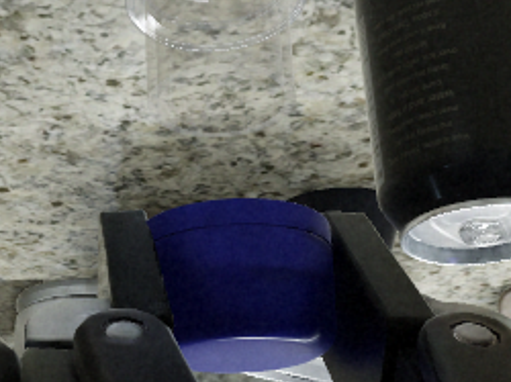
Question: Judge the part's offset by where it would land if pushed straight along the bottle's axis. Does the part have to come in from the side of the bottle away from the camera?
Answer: No
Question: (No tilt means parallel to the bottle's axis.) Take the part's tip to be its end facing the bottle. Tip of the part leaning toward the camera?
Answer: Yes
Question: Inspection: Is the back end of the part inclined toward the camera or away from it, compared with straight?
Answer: The back end is inclined 3° away from the camera.
